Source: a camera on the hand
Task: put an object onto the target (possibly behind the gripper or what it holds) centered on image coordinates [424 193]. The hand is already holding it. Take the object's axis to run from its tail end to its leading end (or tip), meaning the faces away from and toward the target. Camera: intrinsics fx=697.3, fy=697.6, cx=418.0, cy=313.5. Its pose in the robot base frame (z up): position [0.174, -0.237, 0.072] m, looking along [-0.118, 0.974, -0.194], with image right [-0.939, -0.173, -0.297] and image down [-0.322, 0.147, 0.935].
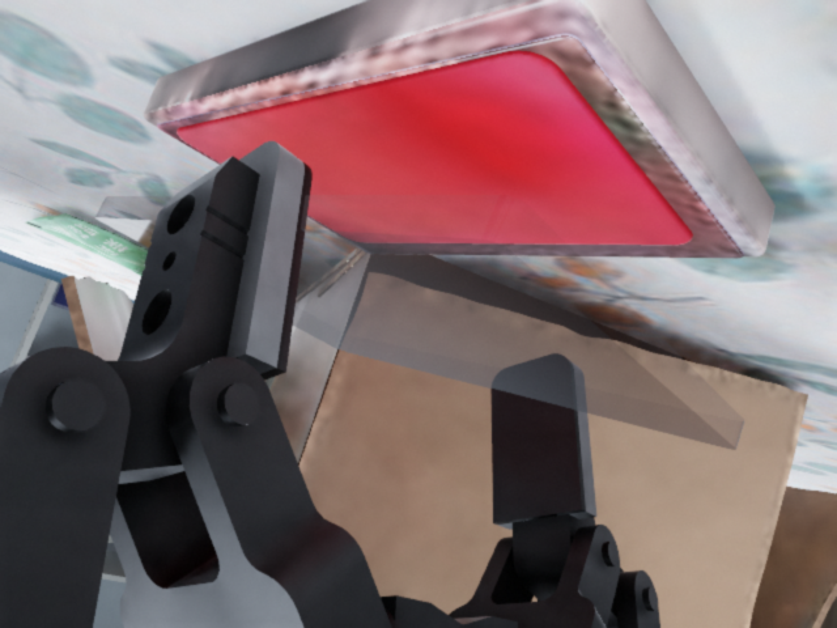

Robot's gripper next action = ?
Swing the object's tail end 4.8° right, pivoting on its leading end. Shift the object 4.9 mm farther from the camera. Then push it straight on.

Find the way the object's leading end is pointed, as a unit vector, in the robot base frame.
[-0.08, 0.00, -1.00]
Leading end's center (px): (389, 299)
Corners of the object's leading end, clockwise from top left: (99, 196), (516, 194), (757, 429), (346, 334)
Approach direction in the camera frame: [0.30, -0.94, 0.19]
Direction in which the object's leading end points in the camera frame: [0.37, -0.90, 0.20]
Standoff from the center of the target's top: 27.1 mm
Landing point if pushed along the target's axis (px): (426, 185)
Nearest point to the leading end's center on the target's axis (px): (388, 303)
